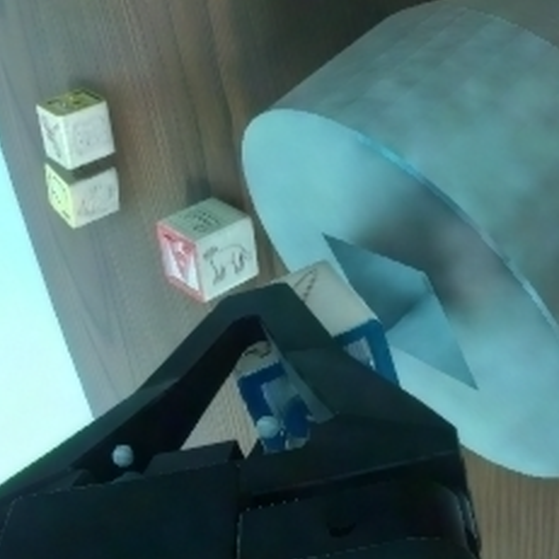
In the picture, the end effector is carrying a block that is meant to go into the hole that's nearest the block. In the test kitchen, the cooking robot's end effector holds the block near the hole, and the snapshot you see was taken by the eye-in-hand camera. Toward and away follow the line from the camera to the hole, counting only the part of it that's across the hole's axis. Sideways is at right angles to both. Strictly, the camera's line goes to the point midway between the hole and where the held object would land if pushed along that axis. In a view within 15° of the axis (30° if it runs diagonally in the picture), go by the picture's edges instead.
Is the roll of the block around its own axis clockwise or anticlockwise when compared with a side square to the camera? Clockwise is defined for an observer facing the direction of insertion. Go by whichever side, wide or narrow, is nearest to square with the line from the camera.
clockwise

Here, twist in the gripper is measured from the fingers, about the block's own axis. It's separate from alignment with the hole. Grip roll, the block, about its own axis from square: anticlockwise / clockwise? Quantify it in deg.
2° anticlockwise

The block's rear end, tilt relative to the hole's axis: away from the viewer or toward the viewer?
away

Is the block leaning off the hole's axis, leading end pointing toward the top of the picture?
no

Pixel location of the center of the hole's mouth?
(399, 310)

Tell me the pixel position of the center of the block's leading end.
(370, 340)

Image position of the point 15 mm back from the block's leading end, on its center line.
(307, 369)

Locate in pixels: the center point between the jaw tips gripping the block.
(277, 361)

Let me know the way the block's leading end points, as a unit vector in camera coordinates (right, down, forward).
[0.92, -0.39, 0.07]

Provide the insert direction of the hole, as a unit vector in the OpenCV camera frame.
[0.75, -0.62, 0.25]

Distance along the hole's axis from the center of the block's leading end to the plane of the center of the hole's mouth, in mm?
9.5 mm
